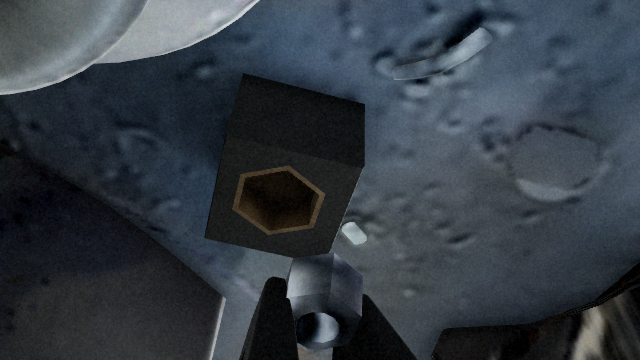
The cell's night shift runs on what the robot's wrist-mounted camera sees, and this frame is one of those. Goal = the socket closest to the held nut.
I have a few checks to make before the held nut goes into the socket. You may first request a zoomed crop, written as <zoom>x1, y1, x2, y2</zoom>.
<zoom>80, 50, 390, 360</zoom>
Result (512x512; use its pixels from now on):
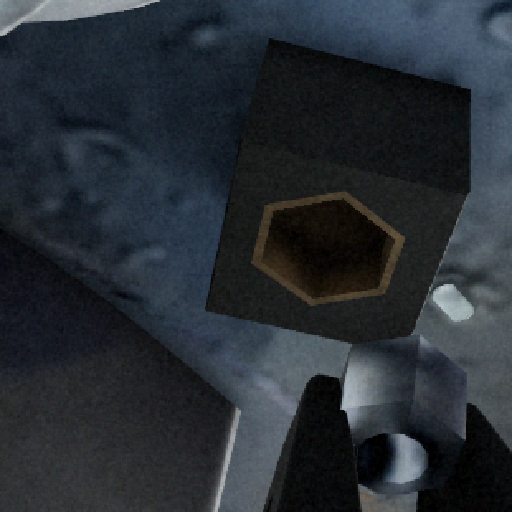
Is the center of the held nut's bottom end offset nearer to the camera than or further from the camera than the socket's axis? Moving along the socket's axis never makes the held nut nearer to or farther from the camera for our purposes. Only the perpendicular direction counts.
Further
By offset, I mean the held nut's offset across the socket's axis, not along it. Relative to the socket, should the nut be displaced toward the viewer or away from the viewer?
Toward the viewer
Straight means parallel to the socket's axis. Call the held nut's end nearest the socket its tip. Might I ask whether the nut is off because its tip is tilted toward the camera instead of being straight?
No
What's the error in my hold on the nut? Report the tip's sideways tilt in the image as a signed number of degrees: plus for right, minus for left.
2°
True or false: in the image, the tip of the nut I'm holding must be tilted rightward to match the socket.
False
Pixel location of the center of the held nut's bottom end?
(400, 383)
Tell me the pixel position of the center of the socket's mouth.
(327, 250)
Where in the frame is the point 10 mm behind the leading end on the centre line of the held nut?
(394, 443)
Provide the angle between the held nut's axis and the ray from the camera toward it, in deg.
44
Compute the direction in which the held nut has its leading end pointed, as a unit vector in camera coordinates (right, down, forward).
[0.08, -0.57, 0.82]
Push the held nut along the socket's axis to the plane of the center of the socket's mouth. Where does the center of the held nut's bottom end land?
(406, 297)
